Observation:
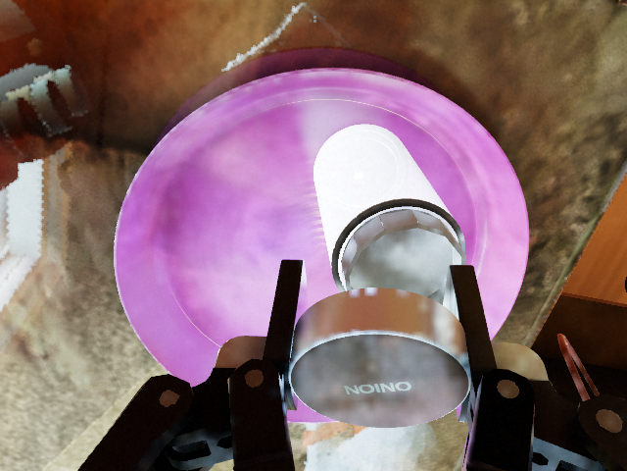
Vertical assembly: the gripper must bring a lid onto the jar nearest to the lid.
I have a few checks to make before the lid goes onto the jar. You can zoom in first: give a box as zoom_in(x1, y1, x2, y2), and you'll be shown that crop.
zoom_in(100, 131, 440, 471)
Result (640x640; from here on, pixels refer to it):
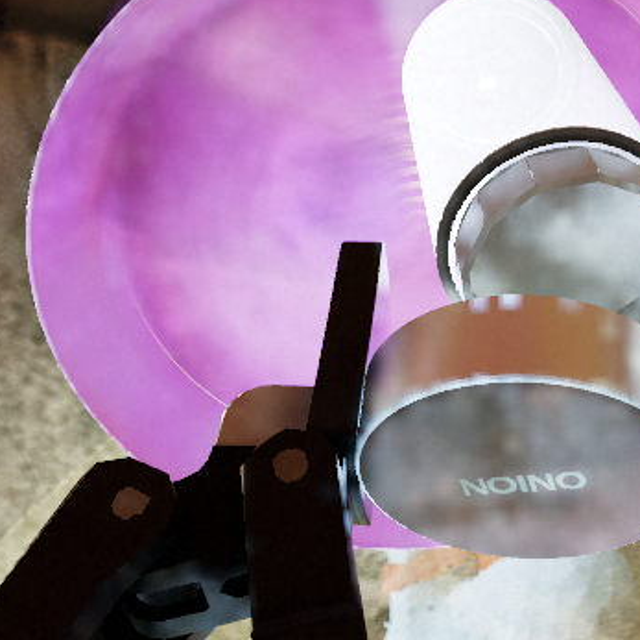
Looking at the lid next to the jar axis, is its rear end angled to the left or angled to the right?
Left
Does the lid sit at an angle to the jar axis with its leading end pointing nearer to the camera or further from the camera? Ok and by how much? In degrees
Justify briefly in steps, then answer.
Leading end at (523, 398)
10 mm back along its center line: (523, 463)
If it were straight, that would be at (537, 449)
The difference has a component of 11.4 px further from the camera
At about 5.82 px/mm, that's 11.4 / 5.82 = 2.0 mm
Its rear end leans asin(2.0 / 10) = 12° that way, so its leading end points nearer to the camera
Final answer: 12 degrees nearer
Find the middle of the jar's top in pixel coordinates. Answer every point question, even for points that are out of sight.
(576, 278)
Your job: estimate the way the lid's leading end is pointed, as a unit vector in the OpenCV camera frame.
[0.09, -0.69, 0.72]
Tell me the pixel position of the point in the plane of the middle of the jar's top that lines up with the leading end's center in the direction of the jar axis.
(492, 288)
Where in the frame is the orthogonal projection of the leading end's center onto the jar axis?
(621, 386)
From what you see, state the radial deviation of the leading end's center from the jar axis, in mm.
13.4
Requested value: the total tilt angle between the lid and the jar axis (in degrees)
18
